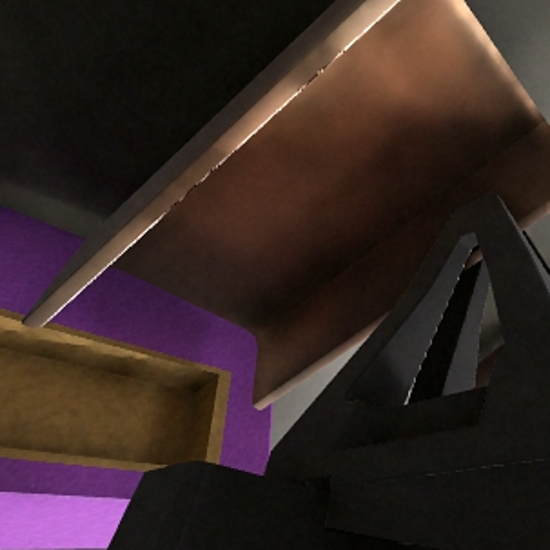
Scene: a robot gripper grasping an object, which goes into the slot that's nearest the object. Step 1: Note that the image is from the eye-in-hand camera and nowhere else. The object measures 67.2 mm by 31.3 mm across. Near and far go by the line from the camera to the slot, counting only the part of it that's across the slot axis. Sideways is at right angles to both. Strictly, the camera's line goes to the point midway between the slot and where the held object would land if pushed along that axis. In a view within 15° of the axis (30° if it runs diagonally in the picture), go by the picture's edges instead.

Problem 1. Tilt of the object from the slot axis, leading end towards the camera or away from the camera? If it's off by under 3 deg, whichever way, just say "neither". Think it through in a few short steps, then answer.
If it were straight, the object would be seen about 43° from end-on
It's seen about 42° from end-on
Its tail end leans 43 - 42 = 1° towards the camera, so its leading end points away from the camera
Answer: neither
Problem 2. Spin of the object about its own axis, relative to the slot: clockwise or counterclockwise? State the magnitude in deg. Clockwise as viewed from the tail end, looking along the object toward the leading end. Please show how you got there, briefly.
Across its leading end, its midline runs from (56,277) to (269,368)
Matched to the slot, that would run from (49,287) to (271,359)
So it's rolled about 6° clockwise
Answer: 6 deg clockwise
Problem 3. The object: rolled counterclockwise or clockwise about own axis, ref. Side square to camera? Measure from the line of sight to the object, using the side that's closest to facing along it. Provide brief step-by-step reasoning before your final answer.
Across its leading end, its midline runs from (56,277) to (269,368)
Square to the camera, that would run from (93,248) to (255,402)
So it's rolled about 24° counterclockwise
Answer: Counterclockwise
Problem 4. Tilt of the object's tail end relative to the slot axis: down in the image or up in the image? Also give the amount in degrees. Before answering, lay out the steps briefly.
Leading end at (178,329)
50 mm back along its center line: (289,240)
If it were straight, that would be at (287,236)
The difference has a component of 3.9 px down in the image
At about 3.61 px/mm, that's 3.9 / 3.61 = 1.1 mm
Its tail end leans asin(1.1 / 50) = 1° that way, so its leading end points up in the image
Answer: 1 deg down
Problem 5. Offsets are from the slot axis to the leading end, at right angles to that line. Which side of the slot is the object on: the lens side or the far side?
the far side
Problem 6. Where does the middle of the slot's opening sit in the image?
(96,395)
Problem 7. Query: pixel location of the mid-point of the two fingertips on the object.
(484,210)
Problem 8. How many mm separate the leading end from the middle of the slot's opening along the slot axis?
17.7 mm
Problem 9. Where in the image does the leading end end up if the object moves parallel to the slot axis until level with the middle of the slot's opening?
(144,358)
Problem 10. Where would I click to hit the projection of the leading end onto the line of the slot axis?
(134,363)
